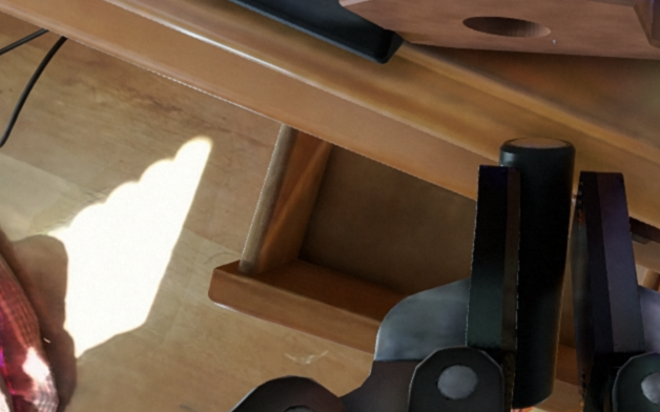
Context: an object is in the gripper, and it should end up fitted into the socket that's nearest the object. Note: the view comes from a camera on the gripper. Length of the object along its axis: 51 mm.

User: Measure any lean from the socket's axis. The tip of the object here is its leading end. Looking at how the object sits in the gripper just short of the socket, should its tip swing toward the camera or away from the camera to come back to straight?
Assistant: Its tip should swing 14° away from the camera.

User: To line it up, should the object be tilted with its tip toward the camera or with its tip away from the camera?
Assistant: Tilt it 14° with its tip away from the camera.

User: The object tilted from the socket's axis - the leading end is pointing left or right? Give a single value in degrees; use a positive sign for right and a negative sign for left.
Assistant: 0

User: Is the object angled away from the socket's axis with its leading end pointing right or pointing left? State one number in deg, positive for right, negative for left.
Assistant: 0

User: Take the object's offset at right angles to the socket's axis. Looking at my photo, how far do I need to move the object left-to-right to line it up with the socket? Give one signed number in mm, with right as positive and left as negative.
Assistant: -6.5 mm

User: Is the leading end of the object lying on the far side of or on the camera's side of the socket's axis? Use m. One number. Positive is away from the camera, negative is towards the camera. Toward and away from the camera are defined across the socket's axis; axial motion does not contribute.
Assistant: +0.0018

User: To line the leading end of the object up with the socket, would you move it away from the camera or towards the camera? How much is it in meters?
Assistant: 0.0018 m towards
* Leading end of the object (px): x=538, y=141
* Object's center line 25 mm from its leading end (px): x=532, y=275
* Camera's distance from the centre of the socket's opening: 13.4 cm
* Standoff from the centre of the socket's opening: 0.0192 m
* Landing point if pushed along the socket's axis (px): x=544, y=32
